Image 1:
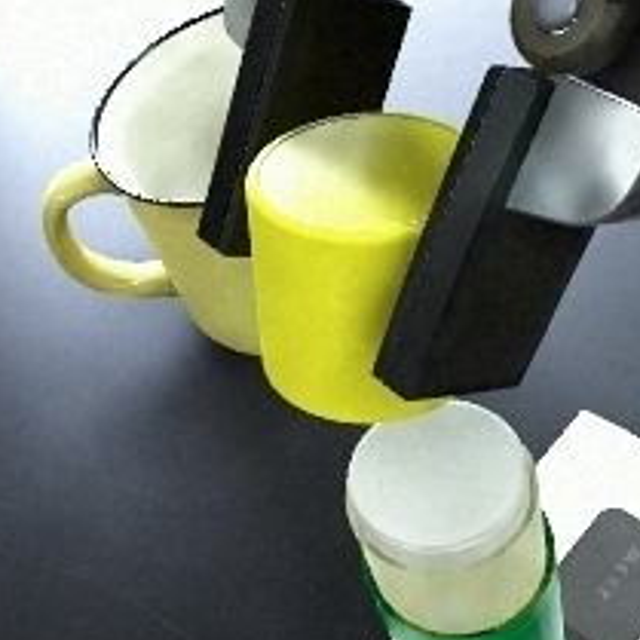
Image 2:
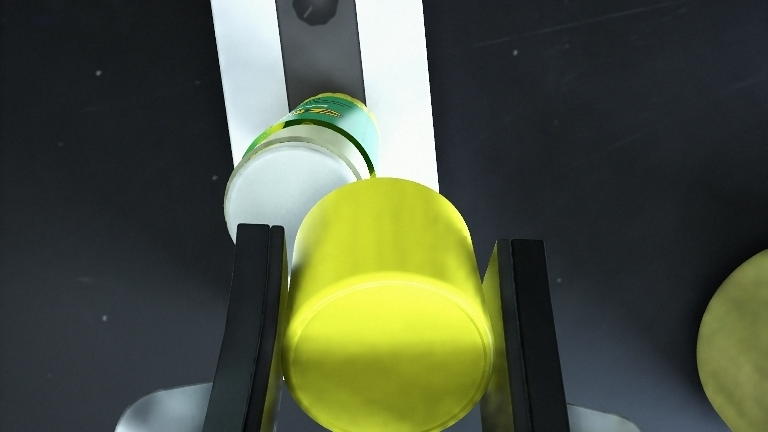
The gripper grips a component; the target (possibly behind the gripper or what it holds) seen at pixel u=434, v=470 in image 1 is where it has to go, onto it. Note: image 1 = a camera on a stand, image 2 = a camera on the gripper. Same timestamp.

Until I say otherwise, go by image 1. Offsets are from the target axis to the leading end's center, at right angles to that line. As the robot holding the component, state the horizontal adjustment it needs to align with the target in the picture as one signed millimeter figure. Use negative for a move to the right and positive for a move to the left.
-3.9 mm

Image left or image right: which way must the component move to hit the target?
Image right

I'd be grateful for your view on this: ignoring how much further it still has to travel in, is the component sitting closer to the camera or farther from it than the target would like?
farther

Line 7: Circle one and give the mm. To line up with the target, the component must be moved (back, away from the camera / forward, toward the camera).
Forward, toward the camera, 16.6 mm

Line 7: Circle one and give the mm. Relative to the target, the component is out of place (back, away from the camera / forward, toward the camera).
Back, away from the camera, 16.6 mm

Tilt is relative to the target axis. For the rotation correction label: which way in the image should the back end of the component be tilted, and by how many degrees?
Left, 13°

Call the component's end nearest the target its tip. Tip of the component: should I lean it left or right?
Right.

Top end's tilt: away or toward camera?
away
